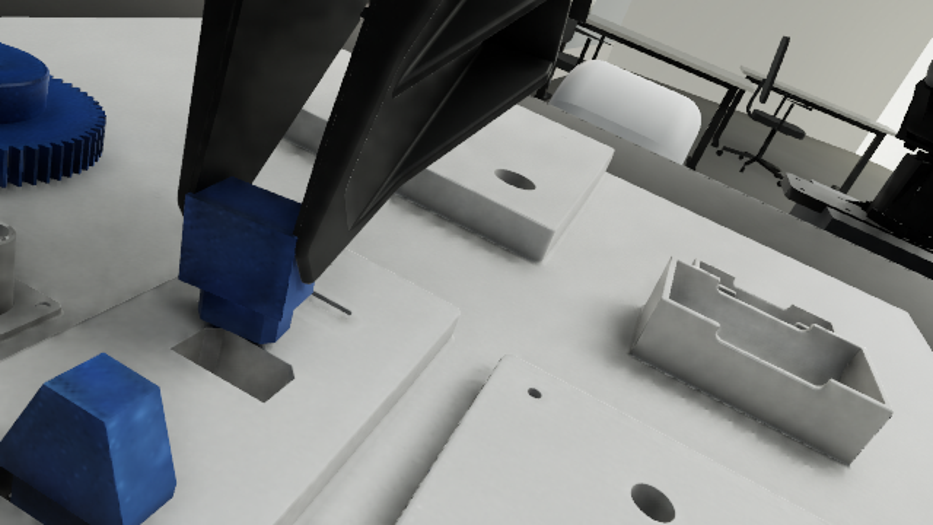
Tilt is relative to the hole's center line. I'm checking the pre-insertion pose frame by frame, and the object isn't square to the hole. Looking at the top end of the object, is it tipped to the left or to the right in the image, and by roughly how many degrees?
To the left, about 4°
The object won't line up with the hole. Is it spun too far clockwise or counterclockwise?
It's spun 5° too far counterclockwise.
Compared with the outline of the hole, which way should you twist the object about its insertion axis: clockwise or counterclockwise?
Twist it clockwise.
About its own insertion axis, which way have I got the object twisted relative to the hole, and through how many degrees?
Counterclockwise, through 5 degrees.
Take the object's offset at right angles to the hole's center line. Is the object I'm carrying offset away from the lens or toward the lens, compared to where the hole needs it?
It's offset away from the lens.
